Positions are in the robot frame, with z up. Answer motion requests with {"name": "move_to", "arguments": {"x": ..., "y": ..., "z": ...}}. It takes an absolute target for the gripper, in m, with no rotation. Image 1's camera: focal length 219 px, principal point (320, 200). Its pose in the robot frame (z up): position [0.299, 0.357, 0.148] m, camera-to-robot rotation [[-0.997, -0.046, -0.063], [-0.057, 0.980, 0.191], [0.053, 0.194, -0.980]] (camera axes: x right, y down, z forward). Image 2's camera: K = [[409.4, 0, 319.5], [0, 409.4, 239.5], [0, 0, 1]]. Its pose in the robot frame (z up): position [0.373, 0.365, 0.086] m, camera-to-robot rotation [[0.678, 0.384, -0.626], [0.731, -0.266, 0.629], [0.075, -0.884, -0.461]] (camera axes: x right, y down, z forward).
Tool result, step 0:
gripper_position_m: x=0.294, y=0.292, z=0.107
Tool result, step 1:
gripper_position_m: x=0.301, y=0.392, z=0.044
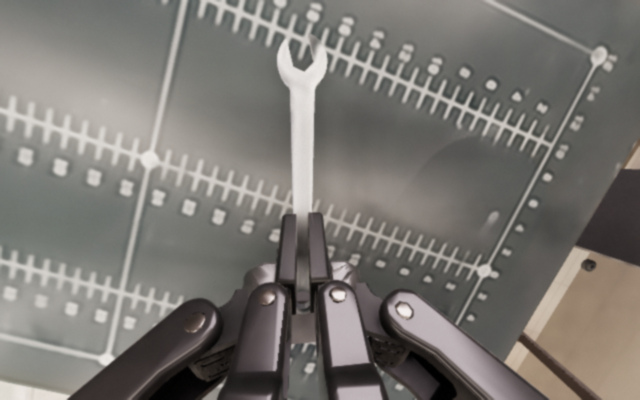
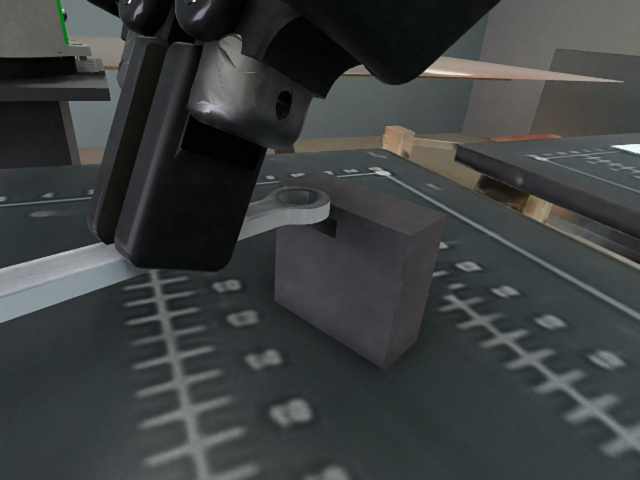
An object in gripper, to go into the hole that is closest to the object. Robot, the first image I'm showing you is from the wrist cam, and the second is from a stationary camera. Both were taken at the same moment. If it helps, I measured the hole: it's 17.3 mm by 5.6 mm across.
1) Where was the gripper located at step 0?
x=0.294, y=0.292, z=0.107
